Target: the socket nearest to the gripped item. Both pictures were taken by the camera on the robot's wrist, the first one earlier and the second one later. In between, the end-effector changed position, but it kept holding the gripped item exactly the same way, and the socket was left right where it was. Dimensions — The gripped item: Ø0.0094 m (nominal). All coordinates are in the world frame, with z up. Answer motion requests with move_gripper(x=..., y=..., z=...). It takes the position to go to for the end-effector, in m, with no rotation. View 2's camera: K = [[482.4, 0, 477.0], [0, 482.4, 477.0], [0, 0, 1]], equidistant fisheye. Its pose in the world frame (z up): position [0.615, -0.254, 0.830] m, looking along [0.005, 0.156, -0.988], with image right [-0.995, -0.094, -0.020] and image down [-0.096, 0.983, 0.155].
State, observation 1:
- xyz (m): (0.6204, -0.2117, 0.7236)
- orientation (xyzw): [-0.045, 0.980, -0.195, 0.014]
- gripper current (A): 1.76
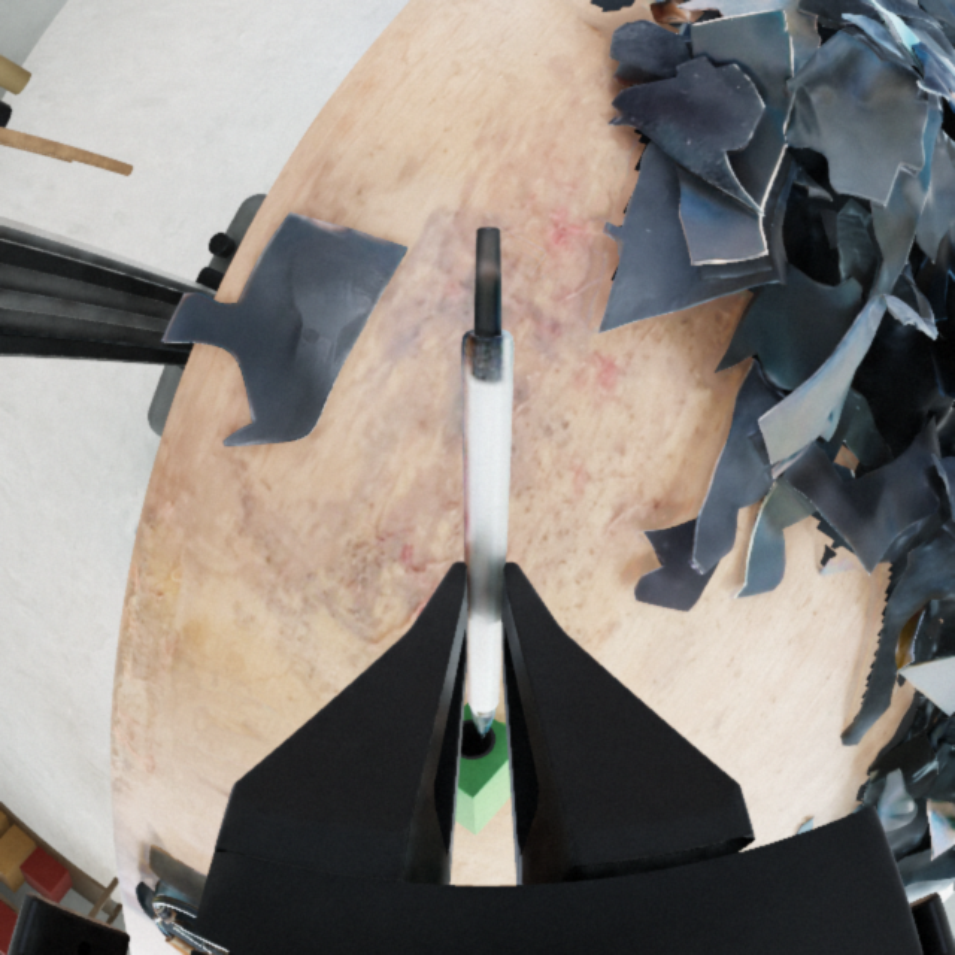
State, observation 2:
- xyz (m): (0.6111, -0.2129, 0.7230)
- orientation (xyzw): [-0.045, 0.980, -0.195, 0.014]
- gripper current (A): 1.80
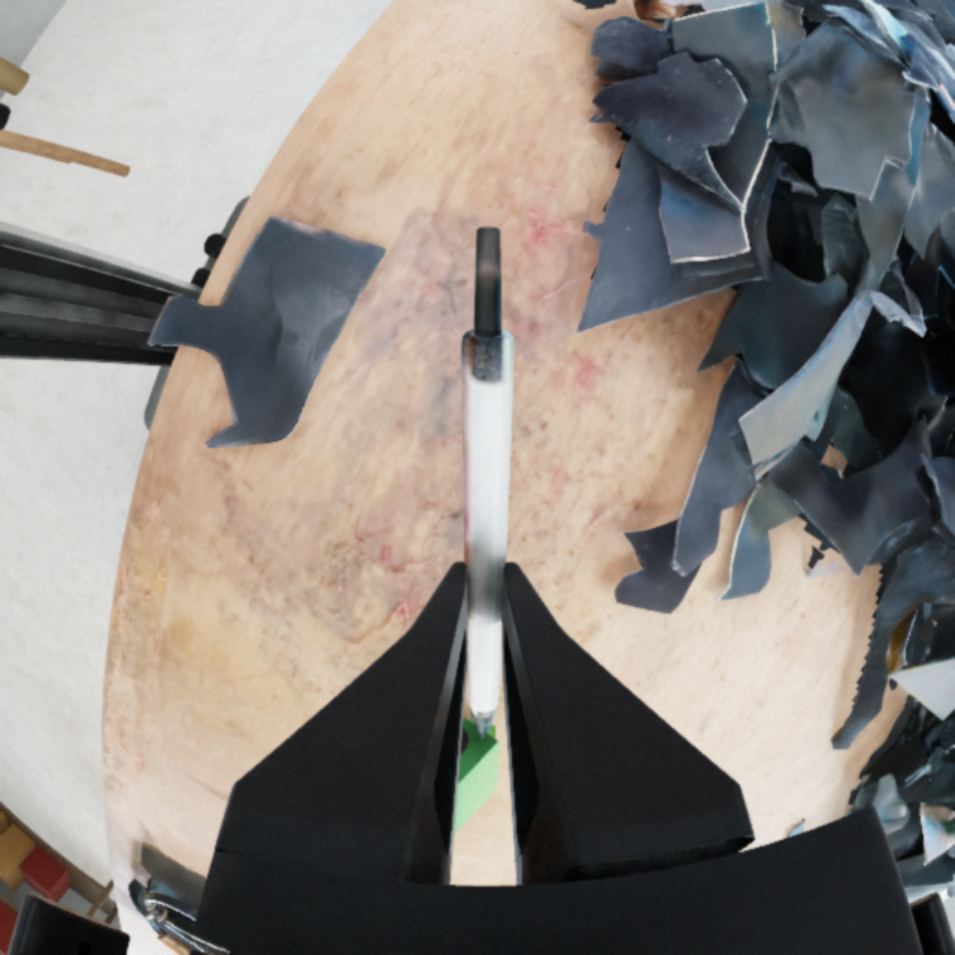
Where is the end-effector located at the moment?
(0.6111, -0.2129, 0.7230)

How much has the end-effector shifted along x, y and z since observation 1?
(-0.0093, -0.0012, -0.0006)

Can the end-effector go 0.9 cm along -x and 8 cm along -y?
move_gripper(x=0.6021, y=-0.2929, z=0.7230)
